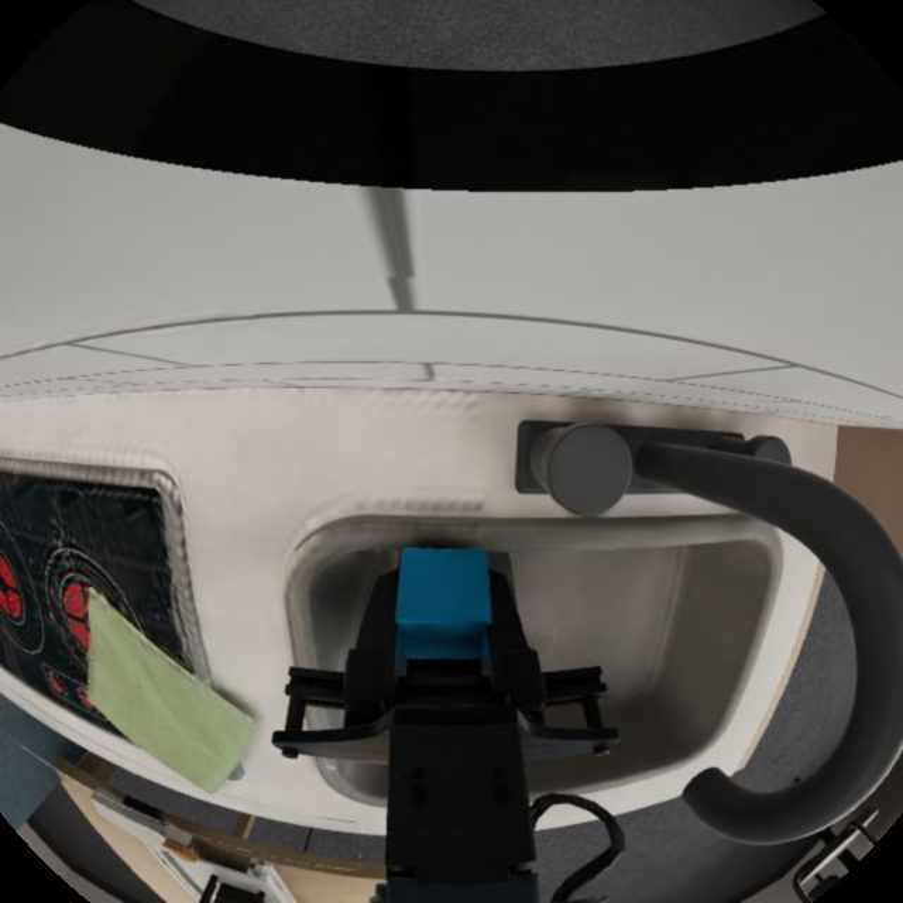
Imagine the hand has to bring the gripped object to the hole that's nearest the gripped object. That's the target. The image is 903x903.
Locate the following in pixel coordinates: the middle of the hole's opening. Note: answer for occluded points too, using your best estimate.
(458, 634)
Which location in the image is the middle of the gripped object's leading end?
(441, 624)
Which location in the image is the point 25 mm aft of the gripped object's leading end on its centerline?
(445, 591)
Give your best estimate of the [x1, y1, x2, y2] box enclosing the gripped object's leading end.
[399, 589, 482, 661]
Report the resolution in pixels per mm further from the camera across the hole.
2.0
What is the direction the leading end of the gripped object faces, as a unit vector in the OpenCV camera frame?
[-0.06, 0.79, 0.61]
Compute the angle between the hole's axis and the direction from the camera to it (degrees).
32°
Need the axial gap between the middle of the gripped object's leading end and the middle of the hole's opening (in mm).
6 mm
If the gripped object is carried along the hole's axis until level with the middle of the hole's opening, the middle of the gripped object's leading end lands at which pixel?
(441, 633)
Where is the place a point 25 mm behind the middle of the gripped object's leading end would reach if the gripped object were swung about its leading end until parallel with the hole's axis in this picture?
(446, 585)
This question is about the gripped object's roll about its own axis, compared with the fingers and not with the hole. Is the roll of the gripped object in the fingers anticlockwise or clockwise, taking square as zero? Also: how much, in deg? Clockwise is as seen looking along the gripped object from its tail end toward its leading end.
clockwise, 2°
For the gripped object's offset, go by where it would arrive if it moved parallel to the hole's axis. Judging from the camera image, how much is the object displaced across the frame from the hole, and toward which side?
7 mm toward the left
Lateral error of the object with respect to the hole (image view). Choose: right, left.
Left
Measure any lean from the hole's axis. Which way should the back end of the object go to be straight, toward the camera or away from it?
Away from the camera, by 6°.
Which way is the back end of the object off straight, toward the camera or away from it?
Toward the camera, by 6°.
